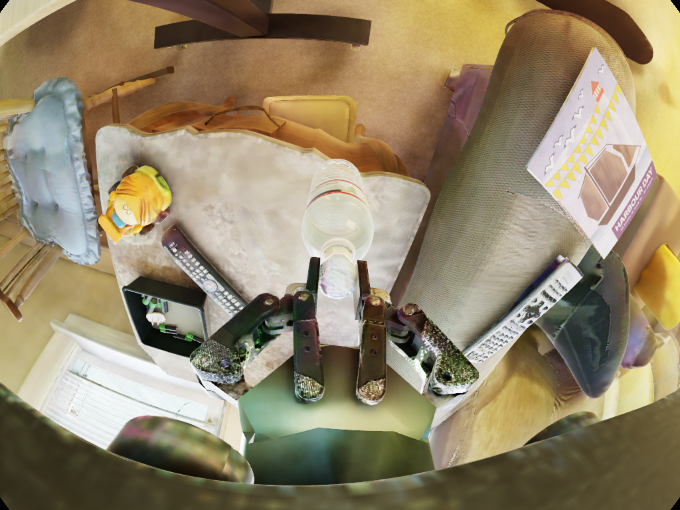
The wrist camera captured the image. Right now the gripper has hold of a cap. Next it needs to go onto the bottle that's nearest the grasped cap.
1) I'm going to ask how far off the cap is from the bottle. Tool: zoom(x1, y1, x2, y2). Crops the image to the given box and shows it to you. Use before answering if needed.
zoom(280, 200, 380, 300)
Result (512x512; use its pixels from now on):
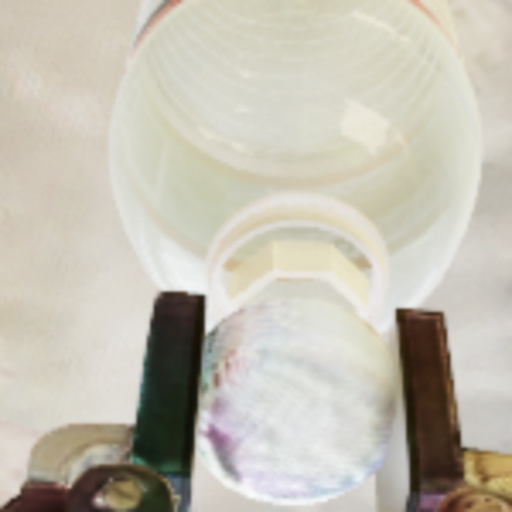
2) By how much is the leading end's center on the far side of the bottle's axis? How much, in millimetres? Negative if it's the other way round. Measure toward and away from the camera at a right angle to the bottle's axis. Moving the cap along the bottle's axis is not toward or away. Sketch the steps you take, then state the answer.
Leading end at (293, 380), bottle at (298, 328)
Gap along the axis ≈ 19.9 mm
Pushed straight on, it lands at (292, 295)
Its miss has a component of 33.6 px toward the camera
Scale that way ≈ 5.7 px/mm
Offset = 33.6 / 5.7 = 5.9 mm
So: -5.9
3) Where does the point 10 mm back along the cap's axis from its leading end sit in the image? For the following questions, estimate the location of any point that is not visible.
(293, 428)
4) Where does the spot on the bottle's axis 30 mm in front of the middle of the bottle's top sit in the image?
(299, 465)
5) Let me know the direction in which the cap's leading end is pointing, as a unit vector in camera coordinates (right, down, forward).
[-0.01, -0.55, 0.84]
